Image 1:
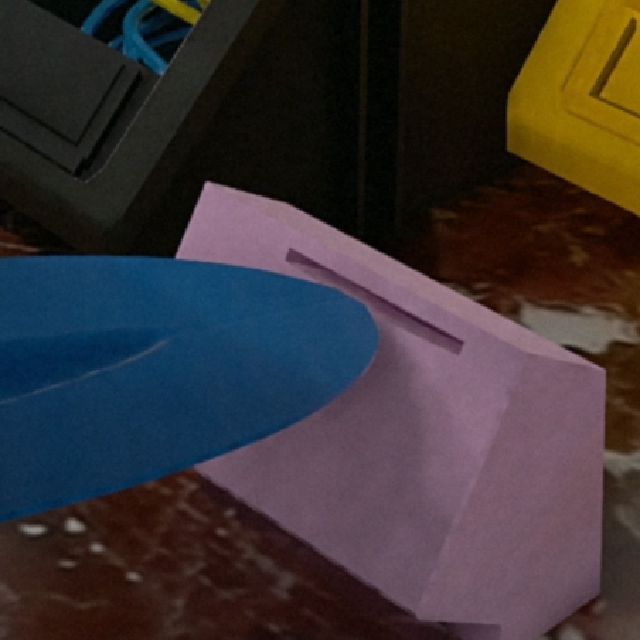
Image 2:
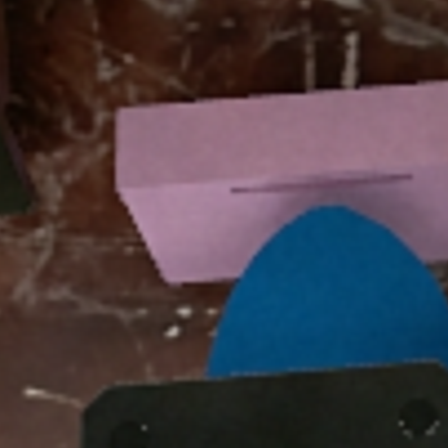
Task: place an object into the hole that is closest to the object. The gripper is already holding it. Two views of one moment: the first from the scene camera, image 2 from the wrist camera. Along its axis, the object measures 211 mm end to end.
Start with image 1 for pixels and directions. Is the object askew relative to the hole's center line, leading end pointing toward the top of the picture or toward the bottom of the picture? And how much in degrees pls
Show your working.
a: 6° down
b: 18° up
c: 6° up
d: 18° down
Leading end at (349, 299)
50 mm back along its center line: (39, 362)
If it were straight, that would be at (76, 236)
The difference has a component of 132.8 px toward the bottom of the picture
At about 8.47 px/mm, that's 132.8 / 8.47 = 15.7 mm
Its tail end leans asin(15.7 / 50) = 18° that way, so its leading end points toward the top of the picture
Answer: b
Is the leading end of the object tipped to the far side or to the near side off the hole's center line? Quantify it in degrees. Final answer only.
Near side, 5°
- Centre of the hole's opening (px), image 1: (370, 302)
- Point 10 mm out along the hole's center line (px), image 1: (322, 291)
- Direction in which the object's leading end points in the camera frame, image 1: [0.68, -0.08, 0.73]
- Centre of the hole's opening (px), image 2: (322, 185)
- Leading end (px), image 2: (327, 206)
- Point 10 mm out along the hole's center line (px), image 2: (326, 229)
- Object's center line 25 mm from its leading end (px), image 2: (337, 335)
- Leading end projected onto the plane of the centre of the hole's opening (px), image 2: (325, 185)
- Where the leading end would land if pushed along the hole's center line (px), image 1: (372, 305)
